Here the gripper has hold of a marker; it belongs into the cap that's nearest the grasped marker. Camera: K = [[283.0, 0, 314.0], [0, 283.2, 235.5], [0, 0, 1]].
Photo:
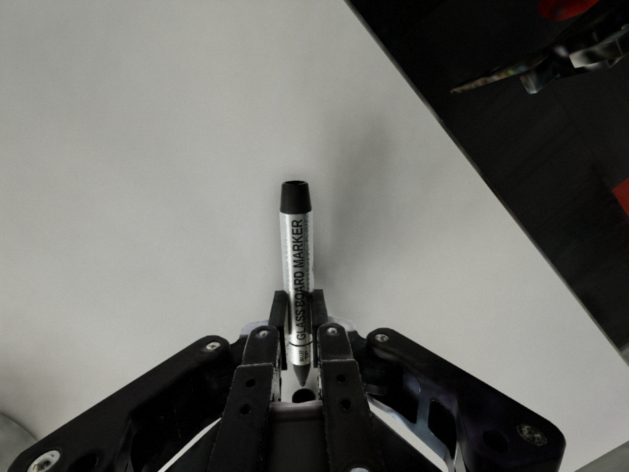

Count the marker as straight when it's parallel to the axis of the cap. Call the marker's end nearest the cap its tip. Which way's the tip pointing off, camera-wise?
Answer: Away from the camera.

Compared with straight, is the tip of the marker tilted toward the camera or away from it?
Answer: The tip is tilted 3° away from the camera.

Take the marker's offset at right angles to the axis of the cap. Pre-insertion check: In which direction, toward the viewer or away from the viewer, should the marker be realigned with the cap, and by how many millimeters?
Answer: Away from the viewer, 8.2 mm

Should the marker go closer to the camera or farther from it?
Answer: Farther

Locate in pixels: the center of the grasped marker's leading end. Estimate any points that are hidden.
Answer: (302, 386)

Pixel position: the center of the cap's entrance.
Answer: (303, 398)

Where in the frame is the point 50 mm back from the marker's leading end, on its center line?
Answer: (299, 315)

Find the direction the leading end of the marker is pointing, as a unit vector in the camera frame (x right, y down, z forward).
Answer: [0.01, 0.94, 0.35]

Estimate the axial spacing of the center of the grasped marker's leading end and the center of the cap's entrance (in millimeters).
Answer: 17.7 mm

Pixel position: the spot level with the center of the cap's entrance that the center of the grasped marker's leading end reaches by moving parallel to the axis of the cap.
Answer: (303, 409)

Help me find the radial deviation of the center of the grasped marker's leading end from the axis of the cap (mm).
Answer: 8.2 mm
